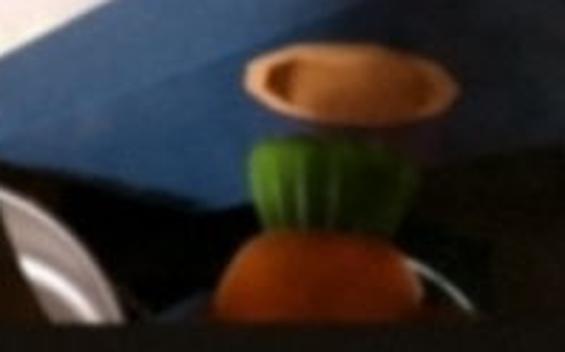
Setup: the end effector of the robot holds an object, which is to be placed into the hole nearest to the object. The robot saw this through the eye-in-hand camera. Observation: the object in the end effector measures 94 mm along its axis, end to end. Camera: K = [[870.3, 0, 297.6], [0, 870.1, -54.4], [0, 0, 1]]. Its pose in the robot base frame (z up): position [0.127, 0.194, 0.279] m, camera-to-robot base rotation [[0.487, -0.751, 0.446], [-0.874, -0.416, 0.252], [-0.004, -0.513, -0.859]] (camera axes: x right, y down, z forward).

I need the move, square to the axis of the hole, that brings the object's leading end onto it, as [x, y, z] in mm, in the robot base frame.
[0.9, -2.1, -1.4]

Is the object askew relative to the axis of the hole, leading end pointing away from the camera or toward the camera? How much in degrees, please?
5 degrees toward

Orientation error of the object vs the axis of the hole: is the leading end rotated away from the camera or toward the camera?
Toward

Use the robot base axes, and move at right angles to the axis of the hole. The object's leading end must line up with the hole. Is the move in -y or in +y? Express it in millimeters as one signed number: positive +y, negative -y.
-2.1

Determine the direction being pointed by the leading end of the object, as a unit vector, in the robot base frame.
[0.91, 0.40, 0.09]

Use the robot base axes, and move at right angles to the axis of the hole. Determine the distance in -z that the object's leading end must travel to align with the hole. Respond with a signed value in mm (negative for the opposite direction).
+1.4

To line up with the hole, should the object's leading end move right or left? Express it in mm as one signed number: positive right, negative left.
+2.2

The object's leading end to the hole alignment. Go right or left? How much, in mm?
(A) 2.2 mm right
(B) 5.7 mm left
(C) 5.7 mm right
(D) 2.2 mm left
A

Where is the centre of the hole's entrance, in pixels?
[349, 88]

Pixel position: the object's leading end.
[334, 136]

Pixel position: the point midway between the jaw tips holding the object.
[309, 309]

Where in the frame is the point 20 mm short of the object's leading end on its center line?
[326, 248]

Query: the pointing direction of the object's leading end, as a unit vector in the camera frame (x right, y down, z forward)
[0.09, -0.90, 0.43]

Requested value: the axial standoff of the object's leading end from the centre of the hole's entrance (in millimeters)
10.3

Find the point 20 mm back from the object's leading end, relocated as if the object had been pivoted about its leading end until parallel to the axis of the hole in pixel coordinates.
[328, 247]

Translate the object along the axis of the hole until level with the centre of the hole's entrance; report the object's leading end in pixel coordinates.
[338, 84]

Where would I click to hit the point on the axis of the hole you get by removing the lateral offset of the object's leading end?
[346, 140]
